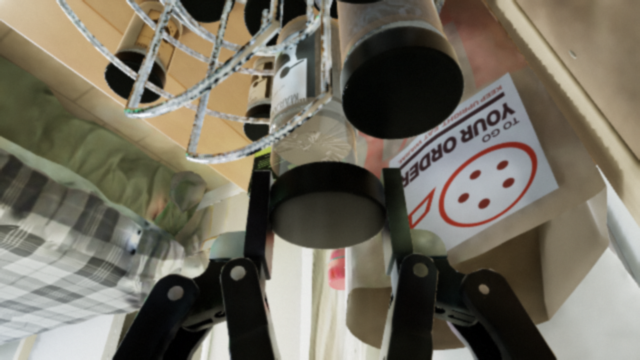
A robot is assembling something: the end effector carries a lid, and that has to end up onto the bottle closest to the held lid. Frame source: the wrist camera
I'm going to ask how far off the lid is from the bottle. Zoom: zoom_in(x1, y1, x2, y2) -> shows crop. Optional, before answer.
zoom_in(180, 30, 420, 270)
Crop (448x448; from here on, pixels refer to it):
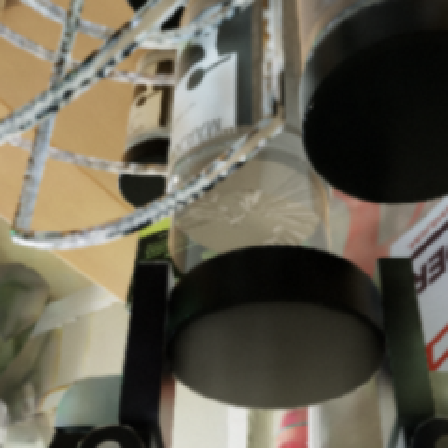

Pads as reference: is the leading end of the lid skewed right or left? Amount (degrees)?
0 degrees

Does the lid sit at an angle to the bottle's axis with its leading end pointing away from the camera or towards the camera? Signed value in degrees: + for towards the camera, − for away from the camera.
0

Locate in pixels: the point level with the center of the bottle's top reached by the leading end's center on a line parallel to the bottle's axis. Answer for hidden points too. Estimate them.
(270,185)

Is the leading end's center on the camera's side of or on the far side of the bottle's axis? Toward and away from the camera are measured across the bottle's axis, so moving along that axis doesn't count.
Camera's side

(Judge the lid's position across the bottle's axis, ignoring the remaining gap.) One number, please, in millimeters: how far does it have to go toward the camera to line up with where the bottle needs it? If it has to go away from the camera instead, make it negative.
-9.8 mm

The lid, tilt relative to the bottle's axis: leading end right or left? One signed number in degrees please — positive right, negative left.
0

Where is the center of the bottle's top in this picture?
(249,212)

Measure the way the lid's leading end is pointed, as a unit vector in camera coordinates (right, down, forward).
[-0.01, -0.80, 0.60]

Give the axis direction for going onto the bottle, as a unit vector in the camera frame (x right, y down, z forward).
[-0.01, -0.81, 0.59]
